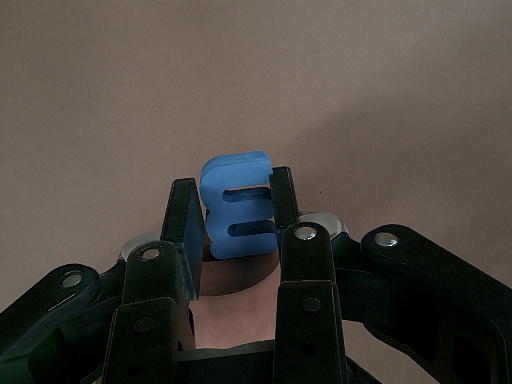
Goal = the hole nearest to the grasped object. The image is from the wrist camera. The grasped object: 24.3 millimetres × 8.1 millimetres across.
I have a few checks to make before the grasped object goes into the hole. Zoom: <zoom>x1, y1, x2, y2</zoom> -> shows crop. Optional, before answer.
<zoom>130, 110, 340, 320</zoom>
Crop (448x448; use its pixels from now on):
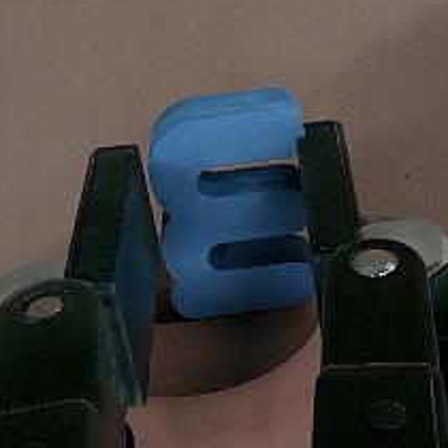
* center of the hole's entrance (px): (192, 302)
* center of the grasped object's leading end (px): (245, 298)
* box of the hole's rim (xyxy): [113, 277, 270, 329]
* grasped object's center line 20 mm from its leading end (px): (232, 198)
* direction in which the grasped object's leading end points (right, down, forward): [0.09, 0.86, 0.51]
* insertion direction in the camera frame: [0.09, 0.86, 0.51]
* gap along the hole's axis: 0.7 mm
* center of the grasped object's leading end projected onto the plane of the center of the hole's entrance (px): (246, 302)

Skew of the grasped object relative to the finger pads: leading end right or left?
left

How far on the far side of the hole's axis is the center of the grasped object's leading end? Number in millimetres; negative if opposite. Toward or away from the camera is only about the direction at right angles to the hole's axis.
-2.1

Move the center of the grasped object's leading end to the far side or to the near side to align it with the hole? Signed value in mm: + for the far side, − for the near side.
2.1

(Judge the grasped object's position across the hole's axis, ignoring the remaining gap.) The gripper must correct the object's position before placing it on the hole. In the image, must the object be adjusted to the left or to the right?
To the left

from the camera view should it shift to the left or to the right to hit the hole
to the left

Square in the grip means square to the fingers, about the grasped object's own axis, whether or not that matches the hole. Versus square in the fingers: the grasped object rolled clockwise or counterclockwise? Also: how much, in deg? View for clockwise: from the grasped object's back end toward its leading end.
1° counterclockwise

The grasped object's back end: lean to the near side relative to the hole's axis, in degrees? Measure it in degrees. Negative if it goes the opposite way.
0

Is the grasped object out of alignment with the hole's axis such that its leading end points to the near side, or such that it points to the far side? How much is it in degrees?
0°
